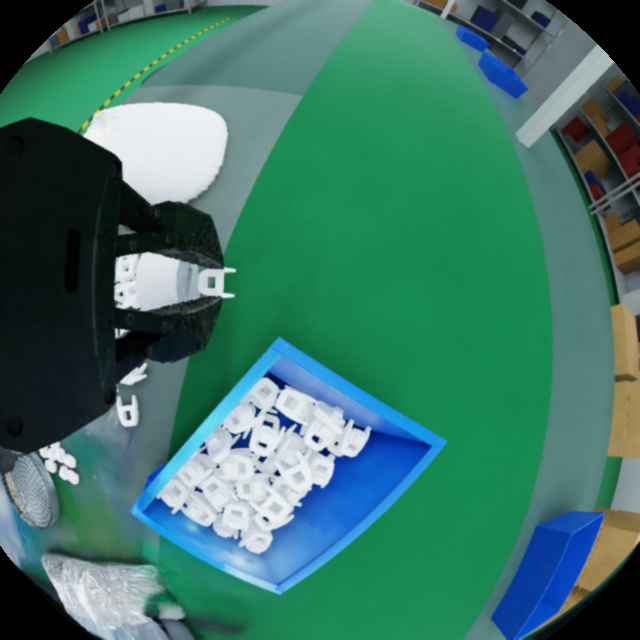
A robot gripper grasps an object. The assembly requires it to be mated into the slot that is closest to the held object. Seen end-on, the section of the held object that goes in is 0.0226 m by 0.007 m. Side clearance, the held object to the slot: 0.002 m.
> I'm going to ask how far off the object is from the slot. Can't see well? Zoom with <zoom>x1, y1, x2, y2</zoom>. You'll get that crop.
<zoom>150, 230, 260, 340</zoom>
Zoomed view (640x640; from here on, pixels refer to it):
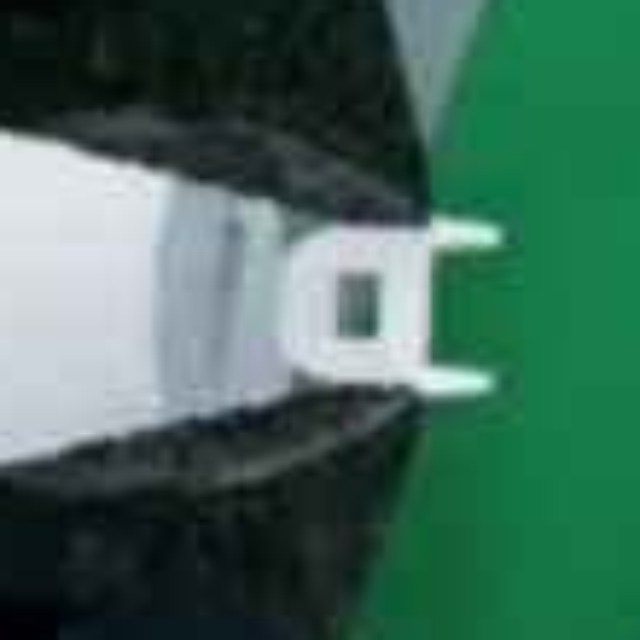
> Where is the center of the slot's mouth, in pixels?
[224, 298]
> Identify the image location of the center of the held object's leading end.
[291, 303]
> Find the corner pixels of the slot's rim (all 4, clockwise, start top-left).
[228, 200], [248, 229], [222, 396], [200, 373]
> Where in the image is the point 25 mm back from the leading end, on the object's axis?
[451, 307]
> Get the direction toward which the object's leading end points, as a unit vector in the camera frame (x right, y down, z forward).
[-0.99, -0.07, 0.12]
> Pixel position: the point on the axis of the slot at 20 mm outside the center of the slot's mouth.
[352, 302]
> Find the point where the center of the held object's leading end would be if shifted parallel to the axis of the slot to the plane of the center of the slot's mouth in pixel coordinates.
[188, 301]
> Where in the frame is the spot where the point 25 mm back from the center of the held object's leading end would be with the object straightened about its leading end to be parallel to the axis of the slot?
[468, 309]
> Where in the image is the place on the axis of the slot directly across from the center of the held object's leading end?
[322, 301]
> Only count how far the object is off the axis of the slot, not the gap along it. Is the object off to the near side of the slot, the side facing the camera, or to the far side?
near
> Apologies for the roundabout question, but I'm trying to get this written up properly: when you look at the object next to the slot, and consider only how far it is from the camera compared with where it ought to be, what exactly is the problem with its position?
It's too close to the camera
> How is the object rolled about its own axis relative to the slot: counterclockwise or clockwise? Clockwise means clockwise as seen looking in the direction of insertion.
counterclockwise
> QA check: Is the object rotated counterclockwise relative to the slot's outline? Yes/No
Yes
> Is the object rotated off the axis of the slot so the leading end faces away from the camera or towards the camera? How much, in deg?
away, 16°
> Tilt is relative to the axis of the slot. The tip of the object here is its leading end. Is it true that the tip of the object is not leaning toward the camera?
Yes
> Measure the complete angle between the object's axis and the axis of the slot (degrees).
16°
